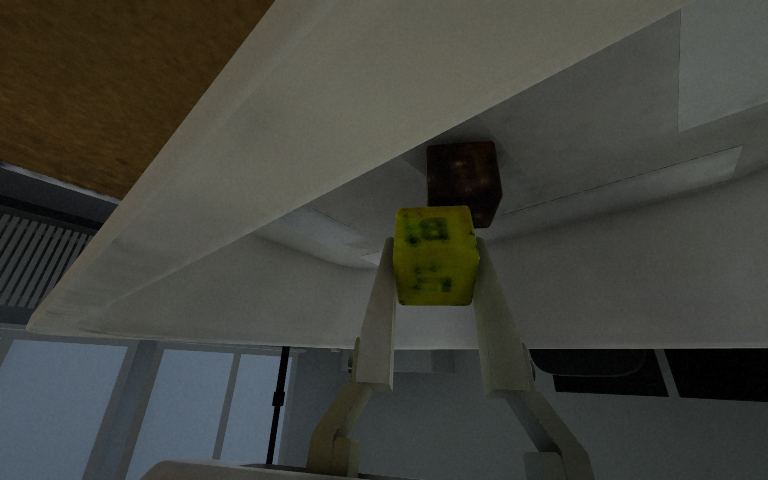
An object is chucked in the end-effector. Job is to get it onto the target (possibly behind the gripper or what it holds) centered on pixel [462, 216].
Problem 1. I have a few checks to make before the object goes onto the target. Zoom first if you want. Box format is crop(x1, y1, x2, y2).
crop(320, 160, 520, 360)
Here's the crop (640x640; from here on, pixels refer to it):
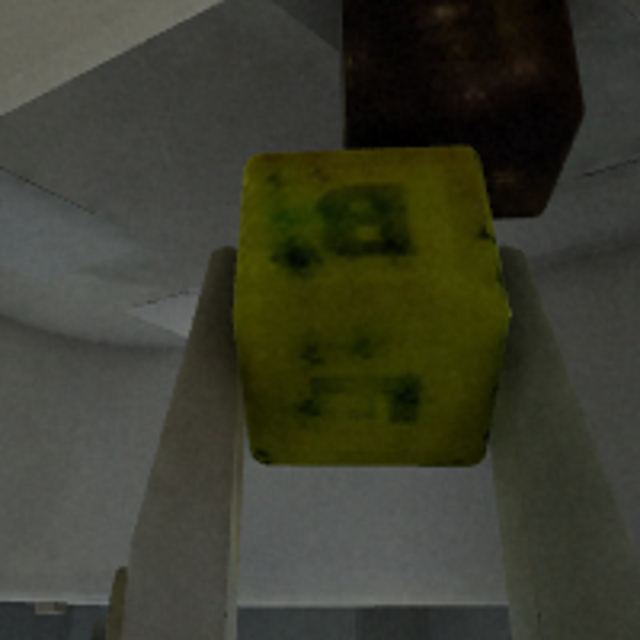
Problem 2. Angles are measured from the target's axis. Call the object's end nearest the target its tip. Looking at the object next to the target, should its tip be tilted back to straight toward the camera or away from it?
Its tip should be tilted back toward the camera.
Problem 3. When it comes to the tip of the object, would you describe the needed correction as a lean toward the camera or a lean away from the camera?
Toward
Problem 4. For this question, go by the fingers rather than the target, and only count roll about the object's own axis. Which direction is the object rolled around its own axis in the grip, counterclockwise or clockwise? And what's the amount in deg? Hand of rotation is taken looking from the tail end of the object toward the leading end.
2 degrees counterclockwise
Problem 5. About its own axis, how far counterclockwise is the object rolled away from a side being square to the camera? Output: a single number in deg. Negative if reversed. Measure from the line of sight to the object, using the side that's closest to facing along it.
-3
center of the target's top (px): (454, 180)
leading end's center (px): (359, 226)
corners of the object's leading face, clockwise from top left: (245, 147), (477, 138), (459, 297), (260, 300)
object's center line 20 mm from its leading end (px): (363, 315)
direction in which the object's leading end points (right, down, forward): [0.08, -0.71, 0.70]
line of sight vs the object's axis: 43 degrees
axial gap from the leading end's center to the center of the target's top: 8.0 mm
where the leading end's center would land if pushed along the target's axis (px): (357, 185)
